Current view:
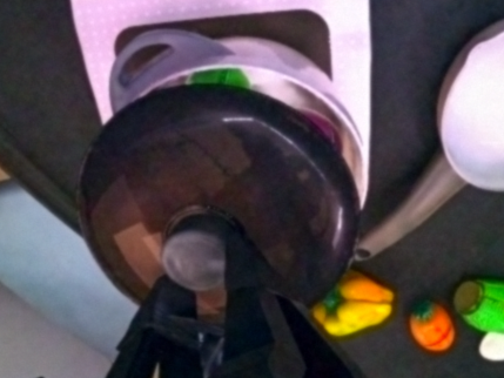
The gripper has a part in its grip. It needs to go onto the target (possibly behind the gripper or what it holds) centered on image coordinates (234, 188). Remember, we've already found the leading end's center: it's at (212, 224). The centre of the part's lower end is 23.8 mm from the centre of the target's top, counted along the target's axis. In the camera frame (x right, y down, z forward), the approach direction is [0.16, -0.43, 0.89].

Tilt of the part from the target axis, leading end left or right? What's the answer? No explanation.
right

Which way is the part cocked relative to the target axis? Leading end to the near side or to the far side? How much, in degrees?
11 deg to the far side

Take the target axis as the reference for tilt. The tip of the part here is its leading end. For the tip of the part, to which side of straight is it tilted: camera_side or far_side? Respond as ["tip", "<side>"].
["tip", "far_side"]

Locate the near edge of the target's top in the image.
(260, 66)

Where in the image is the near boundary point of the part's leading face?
(241, 87)

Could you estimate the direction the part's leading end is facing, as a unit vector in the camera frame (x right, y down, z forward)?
[0.19, -0.24, 0.95]

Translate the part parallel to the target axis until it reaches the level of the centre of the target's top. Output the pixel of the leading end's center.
(221, 188)

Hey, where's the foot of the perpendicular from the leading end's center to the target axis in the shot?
(227, 225)

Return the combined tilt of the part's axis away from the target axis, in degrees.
12
